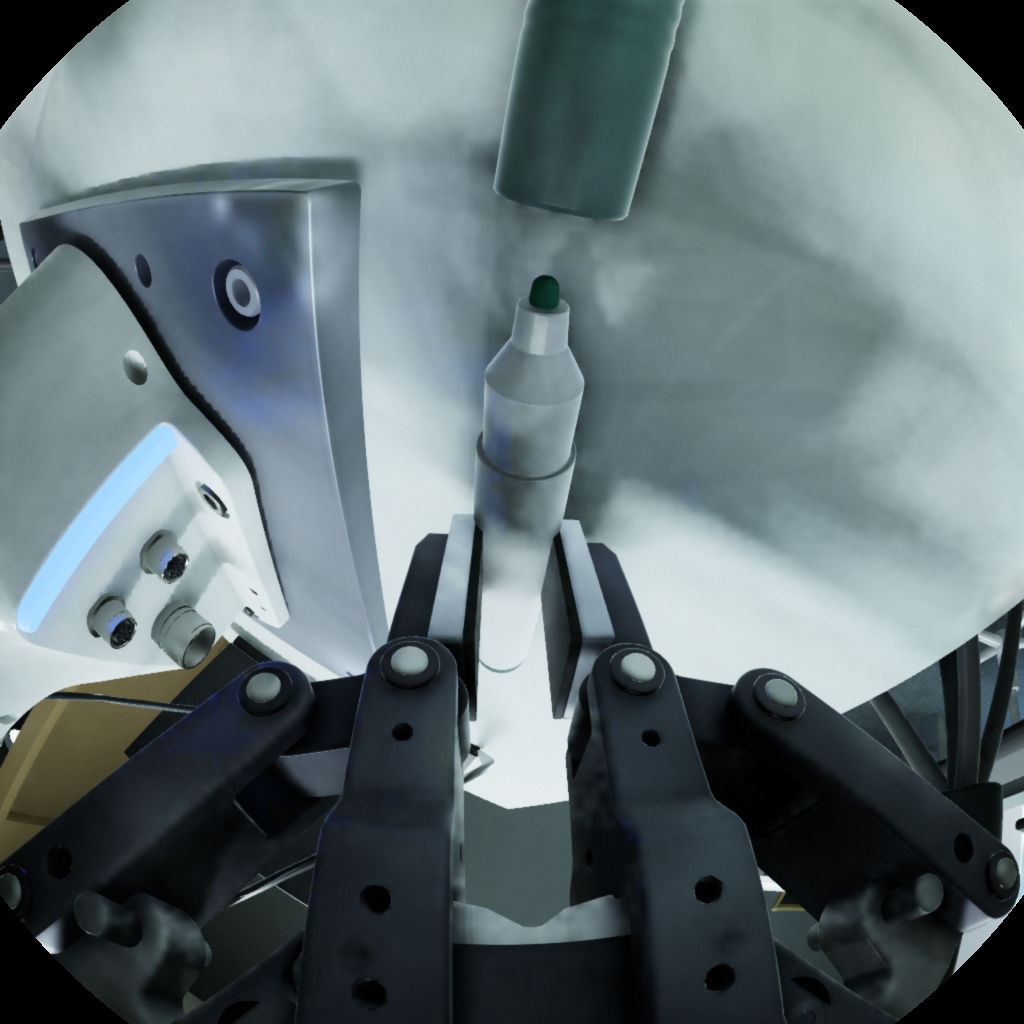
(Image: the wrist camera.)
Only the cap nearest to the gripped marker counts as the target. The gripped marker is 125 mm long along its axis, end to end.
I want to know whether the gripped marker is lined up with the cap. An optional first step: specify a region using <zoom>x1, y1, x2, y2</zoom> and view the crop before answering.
<zoom>370, 70, 720, 420</zoom>
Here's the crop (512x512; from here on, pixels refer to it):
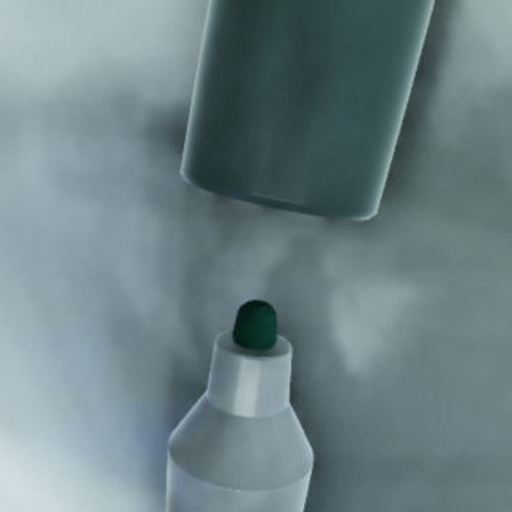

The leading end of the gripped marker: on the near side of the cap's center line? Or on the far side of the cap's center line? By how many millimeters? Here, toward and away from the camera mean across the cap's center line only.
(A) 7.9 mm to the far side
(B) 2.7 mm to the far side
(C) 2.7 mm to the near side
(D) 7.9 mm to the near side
C

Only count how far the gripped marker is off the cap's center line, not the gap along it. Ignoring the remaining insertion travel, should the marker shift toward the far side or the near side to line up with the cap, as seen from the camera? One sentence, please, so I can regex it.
It should shift toward the far side.

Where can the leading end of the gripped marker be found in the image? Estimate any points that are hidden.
(258, 302)

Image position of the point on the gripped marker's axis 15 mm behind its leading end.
(242, 439)

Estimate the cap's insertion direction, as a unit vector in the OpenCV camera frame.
[0.15, -0.62, -0.77]

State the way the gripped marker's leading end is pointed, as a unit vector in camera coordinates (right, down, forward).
[0.07, -0.63, -0.77]

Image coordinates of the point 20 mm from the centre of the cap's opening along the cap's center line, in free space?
(237, 382)

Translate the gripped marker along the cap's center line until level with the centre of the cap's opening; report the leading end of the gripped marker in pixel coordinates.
(281, 198)
